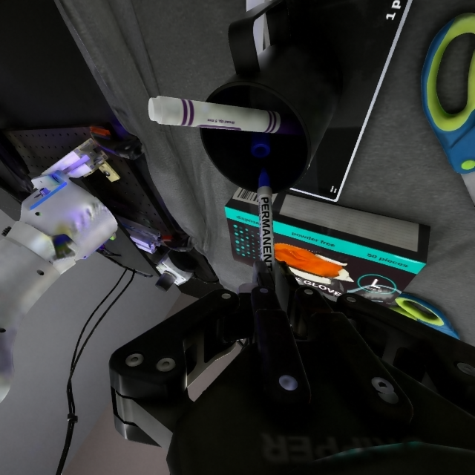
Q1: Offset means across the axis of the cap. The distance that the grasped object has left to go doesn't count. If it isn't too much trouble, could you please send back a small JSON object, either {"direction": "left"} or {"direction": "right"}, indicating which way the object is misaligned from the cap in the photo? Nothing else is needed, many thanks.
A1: {"direction": "right"}
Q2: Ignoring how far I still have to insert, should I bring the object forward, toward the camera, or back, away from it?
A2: I should bring it forward.
